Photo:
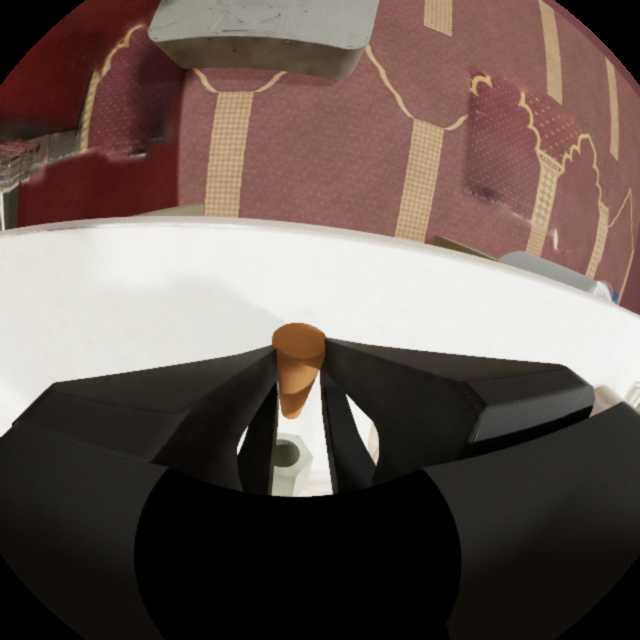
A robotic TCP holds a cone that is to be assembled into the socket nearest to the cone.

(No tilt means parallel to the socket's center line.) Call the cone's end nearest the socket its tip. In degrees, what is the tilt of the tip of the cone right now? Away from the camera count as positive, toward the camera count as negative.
+11°
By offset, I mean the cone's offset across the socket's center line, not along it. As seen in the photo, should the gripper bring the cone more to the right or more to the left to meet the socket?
It should bring it more to the left.
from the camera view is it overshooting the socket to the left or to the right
to the right
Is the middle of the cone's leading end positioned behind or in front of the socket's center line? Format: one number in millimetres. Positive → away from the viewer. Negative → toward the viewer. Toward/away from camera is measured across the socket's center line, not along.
7.3
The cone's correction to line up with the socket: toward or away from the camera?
Toward
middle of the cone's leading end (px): (290, 412)
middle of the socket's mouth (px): (282, 452)
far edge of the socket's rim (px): (283, 439)
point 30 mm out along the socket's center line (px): (287, 403)
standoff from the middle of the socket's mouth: 18.1 mm
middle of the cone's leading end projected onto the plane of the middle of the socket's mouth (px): (287, 440)
